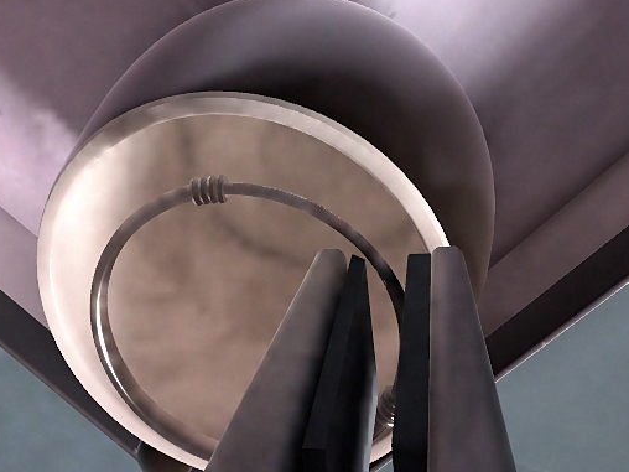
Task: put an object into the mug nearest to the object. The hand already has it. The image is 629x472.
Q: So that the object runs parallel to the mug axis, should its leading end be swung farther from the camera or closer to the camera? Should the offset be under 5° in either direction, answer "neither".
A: neither
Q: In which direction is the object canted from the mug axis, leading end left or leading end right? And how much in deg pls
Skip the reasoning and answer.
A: 1.1° left
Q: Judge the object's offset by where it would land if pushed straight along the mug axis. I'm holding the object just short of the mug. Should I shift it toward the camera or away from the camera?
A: I should shift it away from the camera.
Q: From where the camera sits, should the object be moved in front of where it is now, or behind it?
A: behind
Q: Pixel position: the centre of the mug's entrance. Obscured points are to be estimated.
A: (232, 304)
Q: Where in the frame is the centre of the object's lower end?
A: (251, 322)
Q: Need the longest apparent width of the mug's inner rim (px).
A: 407
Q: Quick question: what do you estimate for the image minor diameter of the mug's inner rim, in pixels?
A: 337
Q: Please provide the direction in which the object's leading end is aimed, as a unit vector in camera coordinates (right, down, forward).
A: [0.27, -0.33, 0.91]
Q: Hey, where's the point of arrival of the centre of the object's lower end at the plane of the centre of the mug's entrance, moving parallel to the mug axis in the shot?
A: (267, 285)
